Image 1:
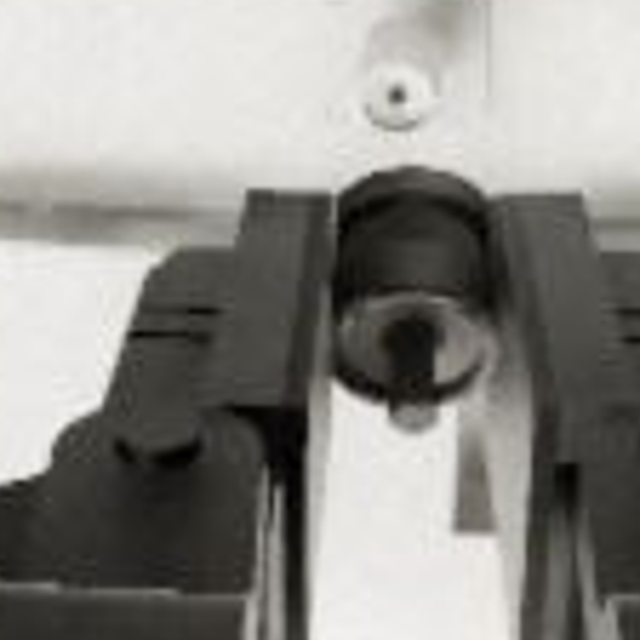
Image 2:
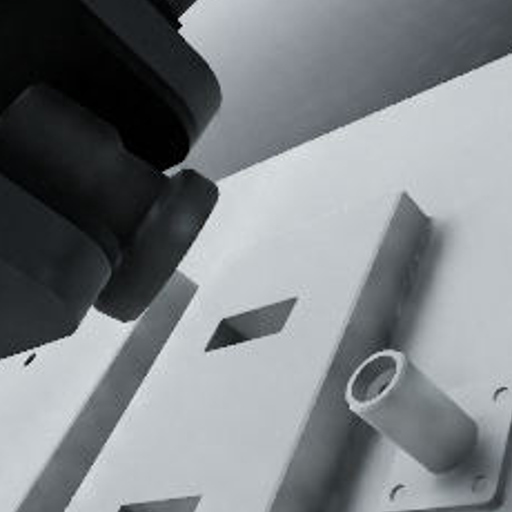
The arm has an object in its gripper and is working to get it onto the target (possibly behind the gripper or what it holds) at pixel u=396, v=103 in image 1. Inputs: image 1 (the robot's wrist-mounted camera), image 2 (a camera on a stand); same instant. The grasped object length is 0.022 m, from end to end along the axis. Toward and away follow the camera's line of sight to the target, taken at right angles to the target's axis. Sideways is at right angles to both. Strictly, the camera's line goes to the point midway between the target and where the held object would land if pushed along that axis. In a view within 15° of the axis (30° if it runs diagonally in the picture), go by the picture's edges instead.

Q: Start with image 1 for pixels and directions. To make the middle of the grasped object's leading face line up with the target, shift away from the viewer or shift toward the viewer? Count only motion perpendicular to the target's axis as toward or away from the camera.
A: Toward
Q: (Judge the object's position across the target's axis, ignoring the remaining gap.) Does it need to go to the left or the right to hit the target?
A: left
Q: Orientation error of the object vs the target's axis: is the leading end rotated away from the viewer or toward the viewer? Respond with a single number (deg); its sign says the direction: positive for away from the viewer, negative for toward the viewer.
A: -15.6
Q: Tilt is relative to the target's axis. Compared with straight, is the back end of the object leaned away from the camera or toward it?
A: Away from the camera
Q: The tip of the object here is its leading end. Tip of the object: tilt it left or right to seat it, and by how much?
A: Right by 2.6°
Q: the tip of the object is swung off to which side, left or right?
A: left
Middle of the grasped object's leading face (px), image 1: [411, 231]
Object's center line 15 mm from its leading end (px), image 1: [412, 355]
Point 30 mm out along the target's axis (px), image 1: [385, 232]
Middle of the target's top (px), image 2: [373, 378]
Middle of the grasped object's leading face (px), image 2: [175, 255]
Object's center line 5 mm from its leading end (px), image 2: [118, 223]
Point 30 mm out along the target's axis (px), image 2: [144, 181]
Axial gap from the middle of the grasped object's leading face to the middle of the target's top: 23.7 mm
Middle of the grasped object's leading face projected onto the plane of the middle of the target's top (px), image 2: [350, 396]
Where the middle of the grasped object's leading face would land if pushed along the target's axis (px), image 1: [416, 129]
